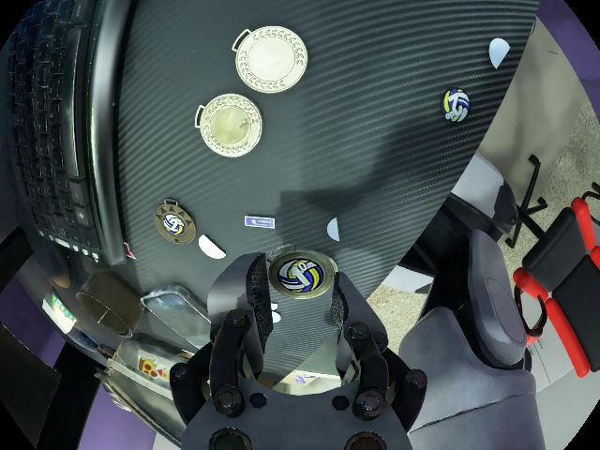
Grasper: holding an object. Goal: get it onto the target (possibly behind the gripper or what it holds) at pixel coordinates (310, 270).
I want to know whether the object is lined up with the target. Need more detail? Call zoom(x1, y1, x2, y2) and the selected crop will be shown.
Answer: zoom(220, 140, 400, 320)
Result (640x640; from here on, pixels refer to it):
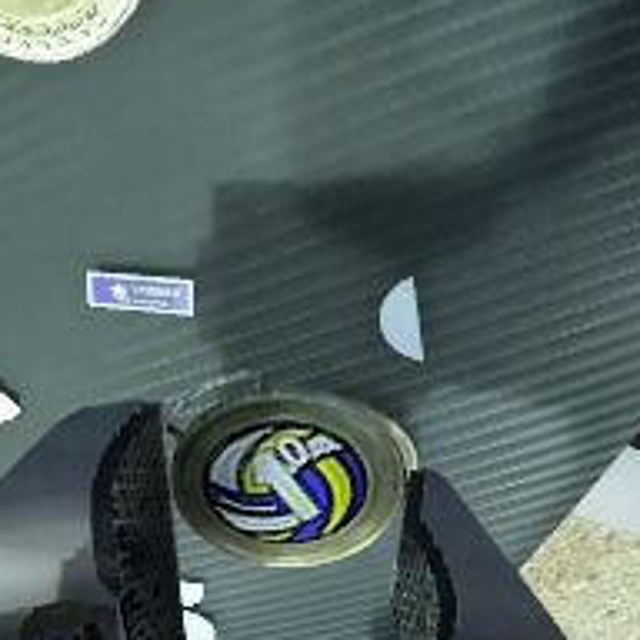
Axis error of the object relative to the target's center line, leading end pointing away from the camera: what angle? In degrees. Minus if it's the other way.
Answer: 5
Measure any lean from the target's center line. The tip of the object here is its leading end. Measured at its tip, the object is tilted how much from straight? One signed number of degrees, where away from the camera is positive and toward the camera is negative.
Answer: +5°
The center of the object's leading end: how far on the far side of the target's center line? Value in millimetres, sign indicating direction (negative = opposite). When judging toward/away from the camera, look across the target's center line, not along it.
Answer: -30
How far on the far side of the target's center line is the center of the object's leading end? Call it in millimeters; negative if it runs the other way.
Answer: -30
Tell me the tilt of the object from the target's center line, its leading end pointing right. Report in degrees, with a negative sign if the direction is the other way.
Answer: -1
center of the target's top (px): (319, 466)
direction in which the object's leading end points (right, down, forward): [0.03, -0.50, 0.86]
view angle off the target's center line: 46 degrees
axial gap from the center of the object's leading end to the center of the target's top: 30 mm
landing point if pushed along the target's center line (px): (288, 358)
